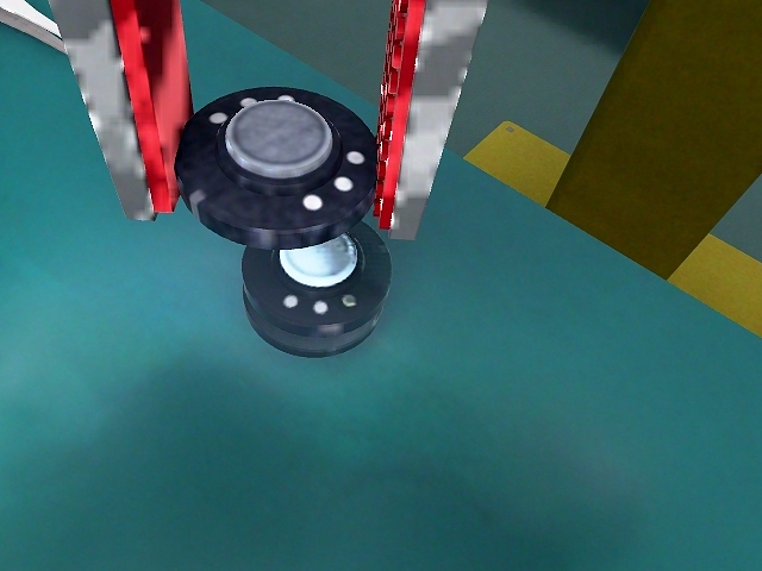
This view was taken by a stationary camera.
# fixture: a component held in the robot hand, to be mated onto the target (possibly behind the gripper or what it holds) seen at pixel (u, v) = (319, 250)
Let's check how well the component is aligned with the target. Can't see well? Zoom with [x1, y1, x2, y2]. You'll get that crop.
[110, 0, 440, 330]
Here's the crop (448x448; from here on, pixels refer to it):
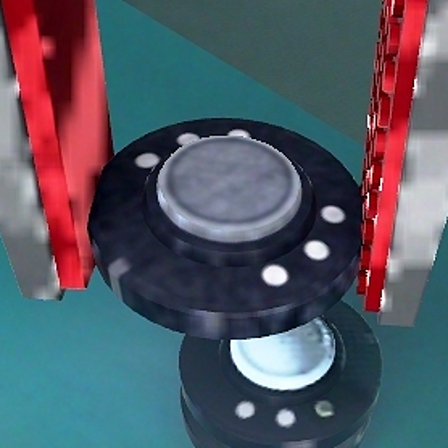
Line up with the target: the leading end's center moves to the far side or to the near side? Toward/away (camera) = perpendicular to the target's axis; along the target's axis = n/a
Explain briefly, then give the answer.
Leading end at [231, 235], target at [283, 340]
Gap along the axis ≈ 30.1 mm
Pushed straight on, it lands at [236, 367]
Its miss has a component of 28.0 px to the near side
Scale that way ≈ 4.68 px/mm
Offset = 28.0 / 4.68 = 6.0 mm
So: far side
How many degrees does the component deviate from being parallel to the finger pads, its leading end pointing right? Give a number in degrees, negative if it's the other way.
-1
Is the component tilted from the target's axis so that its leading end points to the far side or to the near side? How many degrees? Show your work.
Leading end at [231, 235]
10 mm back along its center line: [230, 178]
If it were straight, that would be at [229, 176]
The difference has a component of 1.6 px to the near side
At about 5.32 px/mm, that's 1.6 / 5.32 = 0.3 mm
Its top leans asin(0.3 / 10) = 2° that way, so its leading end points to the far side
So: far side, 2°
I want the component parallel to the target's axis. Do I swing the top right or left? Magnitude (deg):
0°
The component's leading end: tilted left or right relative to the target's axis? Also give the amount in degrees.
0°
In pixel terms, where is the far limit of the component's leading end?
[234, 145]
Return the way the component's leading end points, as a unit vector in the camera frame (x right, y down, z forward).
[-0.13, 0.55, 0.83]
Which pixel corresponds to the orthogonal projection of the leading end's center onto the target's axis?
[289, 207]
